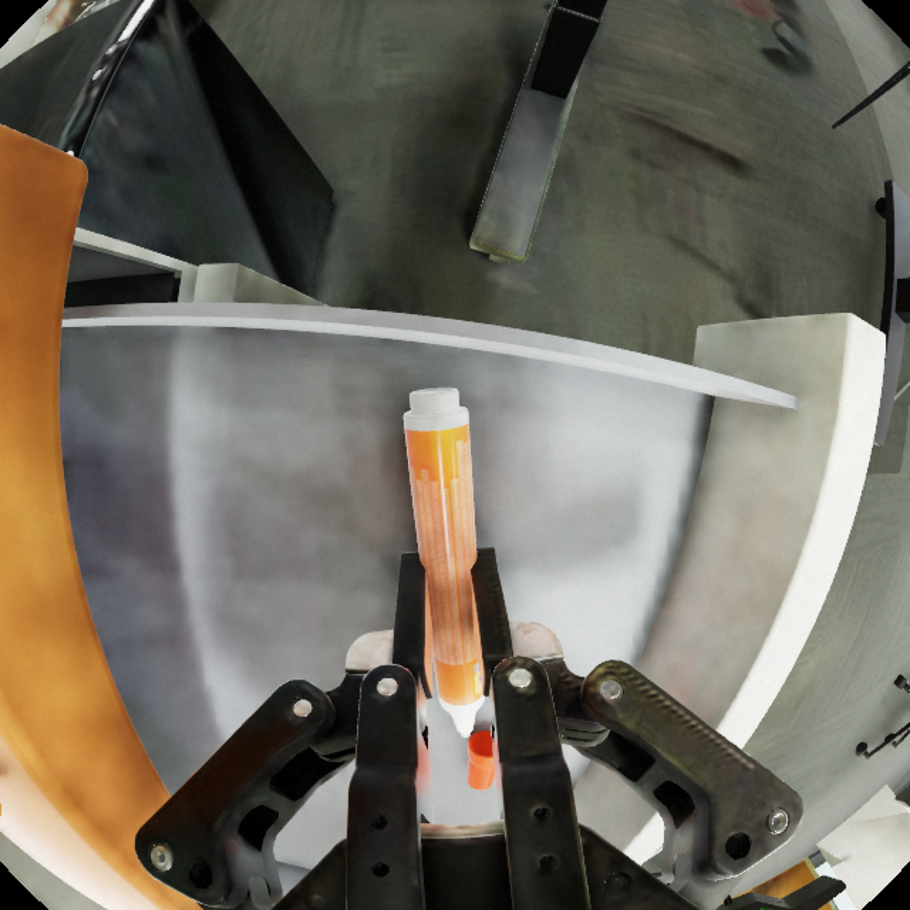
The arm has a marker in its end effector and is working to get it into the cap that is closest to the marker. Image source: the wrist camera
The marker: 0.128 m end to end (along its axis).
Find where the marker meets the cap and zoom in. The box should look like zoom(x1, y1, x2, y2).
zoom(380, 660, 530, 810)
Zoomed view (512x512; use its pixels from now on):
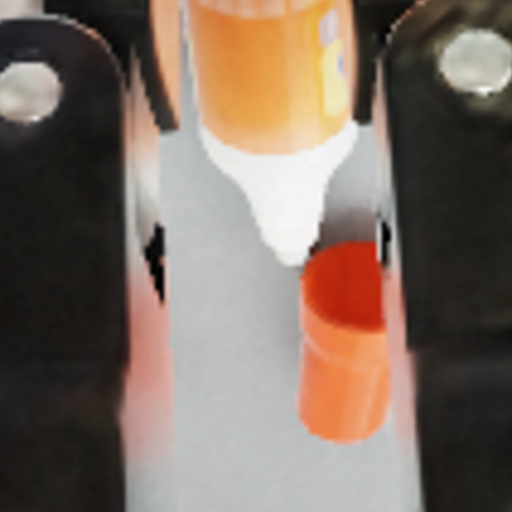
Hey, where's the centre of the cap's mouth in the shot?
(364, 285)
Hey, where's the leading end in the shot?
(292, 256)
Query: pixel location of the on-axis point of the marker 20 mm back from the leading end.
(281, 150)
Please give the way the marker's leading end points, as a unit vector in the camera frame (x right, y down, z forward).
[0.07, 0.96, 0.27]
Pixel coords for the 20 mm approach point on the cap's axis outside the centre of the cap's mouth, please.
(383, 171)
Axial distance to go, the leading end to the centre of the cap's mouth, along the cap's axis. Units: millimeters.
1.7 mm
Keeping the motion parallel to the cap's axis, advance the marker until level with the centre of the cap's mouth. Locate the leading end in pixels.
(291, 265)
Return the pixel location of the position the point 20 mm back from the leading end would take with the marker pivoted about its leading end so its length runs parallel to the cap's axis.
(306, 140)
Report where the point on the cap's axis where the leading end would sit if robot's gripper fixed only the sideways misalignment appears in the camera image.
(366, 276)
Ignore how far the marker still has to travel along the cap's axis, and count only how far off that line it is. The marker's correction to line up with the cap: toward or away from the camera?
Toward
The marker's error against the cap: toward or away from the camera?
Away
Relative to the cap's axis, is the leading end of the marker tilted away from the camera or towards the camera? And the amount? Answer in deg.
5° away
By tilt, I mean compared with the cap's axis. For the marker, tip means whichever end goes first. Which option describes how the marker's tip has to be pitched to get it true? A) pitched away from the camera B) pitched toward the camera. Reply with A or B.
B
